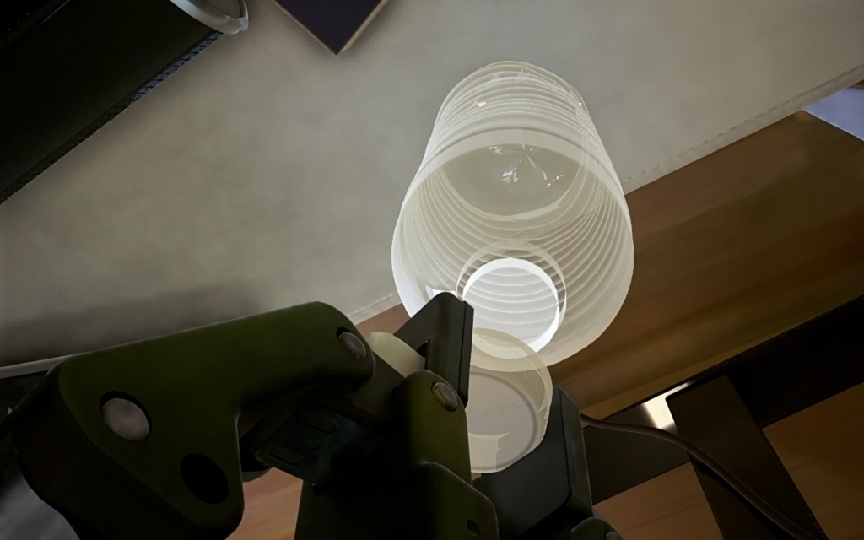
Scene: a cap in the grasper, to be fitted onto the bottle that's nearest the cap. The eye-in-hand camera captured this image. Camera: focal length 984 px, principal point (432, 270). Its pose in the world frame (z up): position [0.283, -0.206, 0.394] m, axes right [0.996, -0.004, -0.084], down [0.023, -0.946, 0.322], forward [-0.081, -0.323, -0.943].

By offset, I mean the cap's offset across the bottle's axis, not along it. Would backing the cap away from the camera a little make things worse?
Yes

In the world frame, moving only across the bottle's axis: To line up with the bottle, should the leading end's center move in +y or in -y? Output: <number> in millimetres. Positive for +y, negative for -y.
5.6

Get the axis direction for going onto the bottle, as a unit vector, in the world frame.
[0.00, 0.00, -1.00]

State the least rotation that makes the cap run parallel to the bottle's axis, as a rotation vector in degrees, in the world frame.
[-12, 5, 0]

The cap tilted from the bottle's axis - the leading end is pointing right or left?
Right

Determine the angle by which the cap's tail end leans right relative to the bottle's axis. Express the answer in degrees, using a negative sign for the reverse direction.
-4.7

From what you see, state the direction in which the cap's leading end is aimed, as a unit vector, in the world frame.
[0.09, 0.21, -0.97]

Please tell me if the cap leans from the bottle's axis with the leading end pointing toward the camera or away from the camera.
Toward

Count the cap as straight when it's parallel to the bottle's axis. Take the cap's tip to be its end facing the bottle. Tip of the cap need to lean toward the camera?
No

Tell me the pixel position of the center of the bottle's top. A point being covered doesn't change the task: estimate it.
(509, 313)

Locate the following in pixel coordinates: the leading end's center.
(482, 385)

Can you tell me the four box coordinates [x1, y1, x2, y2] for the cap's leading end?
[413, 327, 552, 439]

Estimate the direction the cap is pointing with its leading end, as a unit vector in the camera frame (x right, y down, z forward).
[0.17, -0.51, 0.85]

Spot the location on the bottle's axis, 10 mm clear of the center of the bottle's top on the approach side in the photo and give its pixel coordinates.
(509, 331)

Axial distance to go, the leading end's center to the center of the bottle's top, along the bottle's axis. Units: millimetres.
25.0 mm

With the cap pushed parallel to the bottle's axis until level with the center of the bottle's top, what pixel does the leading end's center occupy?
(486, 336)
